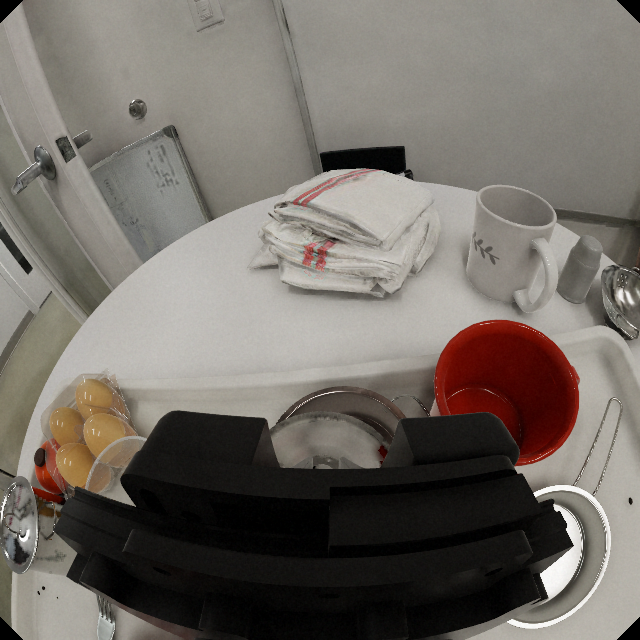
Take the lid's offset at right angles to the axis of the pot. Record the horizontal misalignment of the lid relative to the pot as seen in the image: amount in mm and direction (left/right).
8.1 mm left
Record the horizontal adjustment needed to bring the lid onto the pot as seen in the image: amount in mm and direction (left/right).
8.1 mm right
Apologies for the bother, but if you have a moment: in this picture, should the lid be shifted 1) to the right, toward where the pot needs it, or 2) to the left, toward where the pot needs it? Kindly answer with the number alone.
1
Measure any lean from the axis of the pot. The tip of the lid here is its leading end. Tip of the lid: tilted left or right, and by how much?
Left by 10.4°
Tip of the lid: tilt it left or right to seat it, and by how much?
Right by 10.4°
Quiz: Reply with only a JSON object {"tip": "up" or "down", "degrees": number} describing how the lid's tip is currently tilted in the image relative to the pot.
{"tip": "down", "degrees": 3.0}
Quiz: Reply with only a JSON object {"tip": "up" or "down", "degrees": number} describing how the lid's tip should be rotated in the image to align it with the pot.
{"tip": "up", "degrees": 3.0}
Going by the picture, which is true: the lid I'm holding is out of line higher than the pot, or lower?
lower
